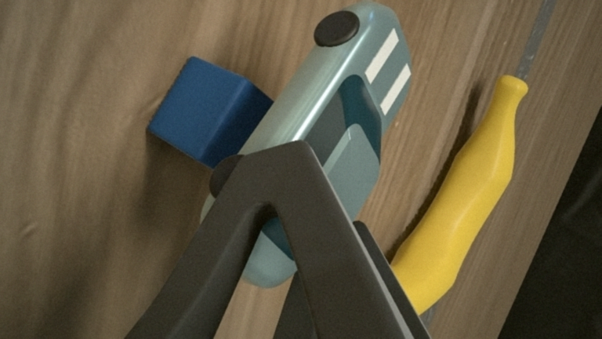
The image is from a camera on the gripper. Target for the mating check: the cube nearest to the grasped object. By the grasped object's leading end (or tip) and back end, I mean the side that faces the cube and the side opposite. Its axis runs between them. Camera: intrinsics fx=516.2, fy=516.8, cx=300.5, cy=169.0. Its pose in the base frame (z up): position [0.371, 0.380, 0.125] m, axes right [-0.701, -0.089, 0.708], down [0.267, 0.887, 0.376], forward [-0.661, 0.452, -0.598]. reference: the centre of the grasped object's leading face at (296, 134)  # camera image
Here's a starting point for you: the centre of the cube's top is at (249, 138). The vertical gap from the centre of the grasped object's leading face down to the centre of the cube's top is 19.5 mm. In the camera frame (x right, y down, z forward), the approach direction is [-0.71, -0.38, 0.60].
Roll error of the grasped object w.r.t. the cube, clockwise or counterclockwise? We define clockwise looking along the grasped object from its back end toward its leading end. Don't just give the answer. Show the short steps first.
Across its leading end, its midline runs from (240, 217) to (347, 59)
Matched to the cube, that would run from (252, 226) to (339, 46)
So it's rolled about 12° clockwise
Answer: clockwise

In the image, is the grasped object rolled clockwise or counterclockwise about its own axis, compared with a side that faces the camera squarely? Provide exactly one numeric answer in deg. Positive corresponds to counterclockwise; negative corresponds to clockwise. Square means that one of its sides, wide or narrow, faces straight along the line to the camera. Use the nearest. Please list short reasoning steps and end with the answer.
Across its leading end, its midline runs from (240, 217) to (347, 59)
Square to the camera, that would run from (266, 229) to (327, 36)
So it's rolled about 25° clockwise
Answer: -25

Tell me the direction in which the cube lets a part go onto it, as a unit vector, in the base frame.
[0.00, 0.00, -1.00]

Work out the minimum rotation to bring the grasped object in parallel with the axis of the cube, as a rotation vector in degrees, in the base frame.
[-5, 3, 0]

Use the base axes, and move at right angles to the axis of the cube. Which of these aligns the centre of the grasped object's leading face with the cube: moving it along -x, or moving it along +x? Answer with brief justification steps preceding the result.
Move down in the image ≈ 6.4 mm, along [0.53, 0.85, 0.00]
Move farther from the camera ≈ 6.2 mm, along [-0.85, 0.53, 0.00]
x: 6.4 × 0.53 + 6.2 × -0.85 = -1.9 mm
Answer: -x

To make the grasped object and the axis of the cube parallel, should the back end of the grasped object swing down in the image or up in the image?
down

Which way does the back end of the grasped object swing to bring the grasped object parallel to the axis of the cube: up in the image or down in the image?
down

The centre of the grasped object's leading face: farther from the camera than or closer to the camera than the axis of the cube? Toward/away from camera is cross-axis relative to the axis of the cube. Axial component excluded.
closer

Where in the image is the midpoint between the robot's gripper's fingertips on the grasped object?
(309, 192)

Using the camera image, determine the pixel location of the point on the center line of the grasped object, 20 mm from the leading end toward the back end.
(363, 155)

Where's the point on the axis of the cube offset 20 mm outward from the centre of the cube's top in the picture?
(300, 164)

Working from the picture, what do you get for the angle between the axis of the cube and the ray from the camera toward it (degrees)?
47°

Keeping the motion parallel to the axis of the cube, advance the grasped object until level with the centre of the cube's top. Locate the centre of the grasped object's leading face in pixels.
(245, 109)
